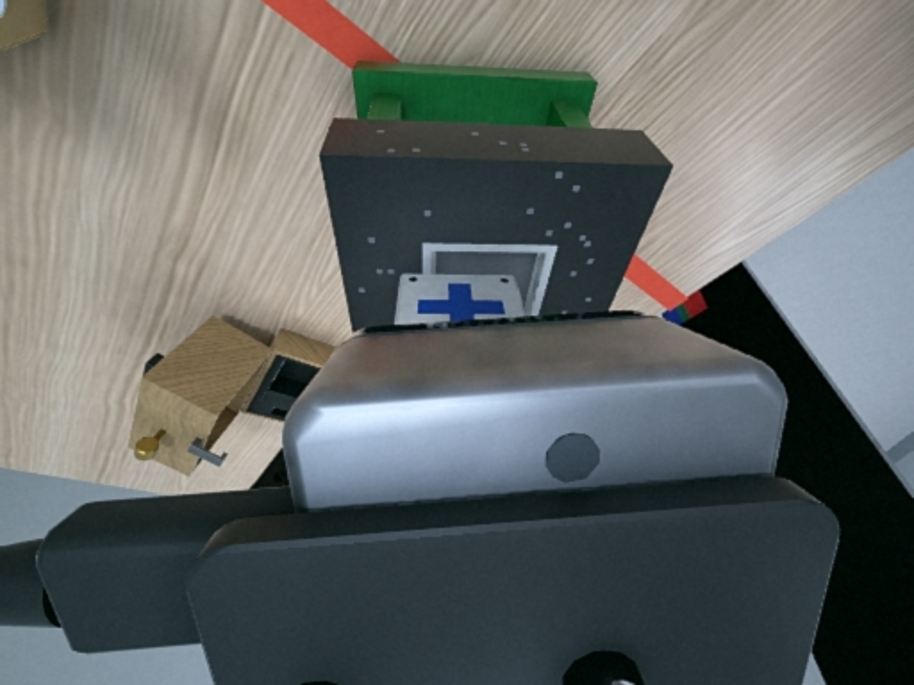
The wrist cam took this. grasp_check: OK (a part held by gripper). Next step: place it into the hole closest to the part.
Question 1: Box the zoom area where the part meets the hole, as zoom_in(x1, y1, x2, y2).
zoom_in(290, 150, 610, 470)
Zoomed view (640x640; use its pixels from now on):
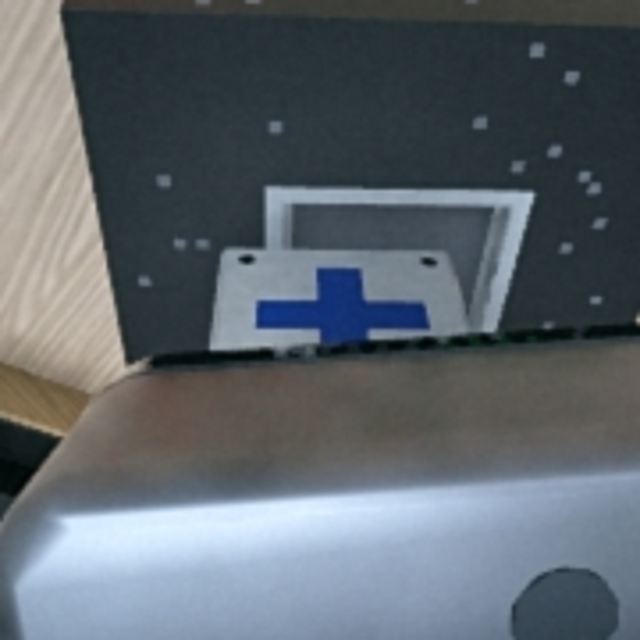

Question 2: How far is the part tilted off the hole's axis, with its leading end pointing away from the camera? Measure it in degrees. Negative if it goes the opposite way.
+7

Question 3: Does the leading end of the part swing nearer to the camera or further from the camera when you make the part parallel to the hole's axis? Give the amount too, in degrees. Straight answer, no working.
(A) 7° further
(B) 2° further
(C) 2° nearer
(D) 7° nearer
D

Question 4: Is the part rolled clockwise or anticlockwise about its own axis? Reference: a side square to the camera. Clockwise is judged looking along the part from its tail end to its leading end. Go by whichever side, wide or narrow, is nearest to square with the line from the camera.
Clockwise

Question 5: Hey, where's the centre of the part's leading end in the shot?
(332, 338)

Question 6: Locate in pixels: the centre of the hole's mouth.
(387, 292)

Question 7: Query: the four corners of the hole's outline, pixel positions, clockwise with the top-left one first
(284, 203), (512, 207), (471, 365), (281, 365)

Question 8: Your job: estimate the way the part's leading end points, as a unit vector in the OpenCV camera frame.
[-0.04, -0.66, 0.75]

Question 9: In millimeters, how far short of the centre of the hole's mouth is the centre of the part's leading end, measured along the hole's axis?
14.5 mm

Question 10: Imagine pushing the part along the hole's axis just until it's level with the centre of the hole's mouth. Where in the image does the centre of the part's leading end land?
(329, 295)
